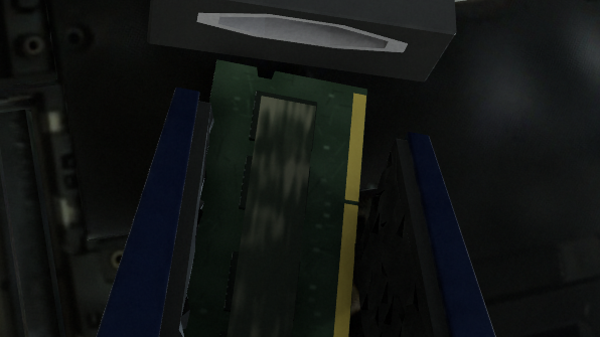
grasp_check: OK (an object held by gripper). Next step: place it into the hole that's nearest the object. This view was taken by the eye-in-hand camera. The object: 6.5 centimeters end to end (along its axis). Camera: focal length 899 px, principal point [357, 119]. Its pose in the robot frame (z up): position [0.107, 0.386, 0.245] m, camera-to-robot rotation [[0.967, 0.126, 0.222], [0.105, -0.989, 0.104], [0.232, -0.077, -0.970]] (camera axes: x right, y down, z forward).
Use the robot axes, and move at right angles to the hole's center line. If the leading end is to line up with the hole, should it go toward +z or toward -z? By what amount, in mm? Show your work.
Move to the right ≈ 1.9 mm, along [0.98, 0.07, 0.16]
Move away from the viewer ≈ -1.8 mm, along [0.18, -0.39, -0.91]
z: 1.9 × 0.16 + -1.8 × -0.91 = 1.9 mm
So: 1.9 mm +z
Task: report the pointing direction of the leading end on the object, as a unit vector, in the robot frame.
[0.07, 0.91, -0.40]
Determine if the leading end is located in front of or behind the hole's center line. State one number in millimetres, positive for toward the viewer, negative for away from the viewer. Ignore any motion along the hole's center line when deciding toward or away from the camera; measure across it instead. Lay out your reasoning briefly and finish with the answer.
Leading end at [292, 75], hole at [304, 31]
Gap along the axis ≈ 8.9 mm
Pushed straight in, it lands at [294, 36]
Its miss has a component of 5.2 px away from the viewer
Scale that way ≈ 2.89 px/mm
Offset = 5.2 / 2.89 = 1.8 mm
So: -1.8
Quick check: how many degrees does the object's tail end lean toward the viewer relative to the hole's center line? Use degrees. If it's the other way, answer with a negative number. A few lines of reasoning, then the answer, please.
If it were straight, the object would be seen about 59° from end-on
It's seen about 58° from end-on
Its tail end leans 59 - 58 = 1° toward the viewer, so its leading end points away from the viewer
So: +1
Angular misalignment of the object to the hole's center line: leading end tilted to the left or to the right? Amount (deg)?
4° right
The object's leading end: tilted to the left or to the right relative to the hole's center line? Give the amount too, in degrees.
4° right
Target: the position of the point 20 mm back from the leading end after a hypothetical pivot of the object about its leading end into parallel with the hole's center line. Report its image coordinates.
[288, 171]
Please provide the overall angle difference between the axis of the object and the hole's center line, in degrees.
4
